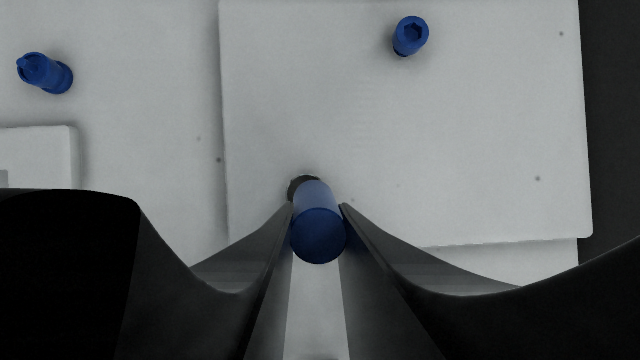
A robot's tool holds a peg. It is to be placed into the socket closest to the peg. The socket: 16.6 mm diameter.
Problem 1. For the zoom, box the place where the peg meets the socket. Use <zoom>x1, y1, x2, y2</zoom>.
<zoom>250, 140, 360, 250</zoom>
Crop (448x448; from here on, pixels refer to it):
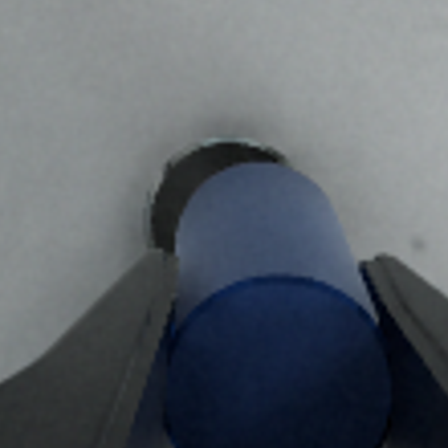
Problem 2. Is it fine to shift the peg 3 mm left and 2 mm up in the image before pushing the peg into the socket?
No. Tilt the peg's tail end 10° up in the image, pivoting on its leading end. Then make that move, and push it straight in.
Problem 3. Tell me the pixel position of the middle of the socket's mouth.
(228, 221)
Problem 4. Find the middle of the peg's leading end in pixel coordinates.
(259, 242)
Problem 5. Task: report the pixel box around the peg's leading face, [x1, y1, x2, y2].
[176, 160, 341, 322]
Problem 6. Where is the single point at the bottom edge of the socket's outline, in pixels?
(228, 306)
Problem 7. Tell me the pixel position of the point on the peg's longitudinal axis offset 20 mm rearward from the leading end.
(265, 290)
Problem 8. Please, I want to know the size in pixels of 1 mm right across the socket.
10.0
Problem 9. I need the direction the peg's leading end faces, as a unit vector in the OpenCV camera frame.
[-0.04, -0.15, 0.99]
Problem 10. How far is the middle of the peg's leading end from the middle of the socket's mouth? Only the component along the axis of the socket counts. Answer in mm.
Unclear when looking along the axis: about 0 to 17 mm. A look from the side would help.
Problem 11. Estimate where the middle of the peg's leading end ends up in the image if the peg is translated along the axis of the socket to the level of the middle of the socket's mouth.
(258, 241)
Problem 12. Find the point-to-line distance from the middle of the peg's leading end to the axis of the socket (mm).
3
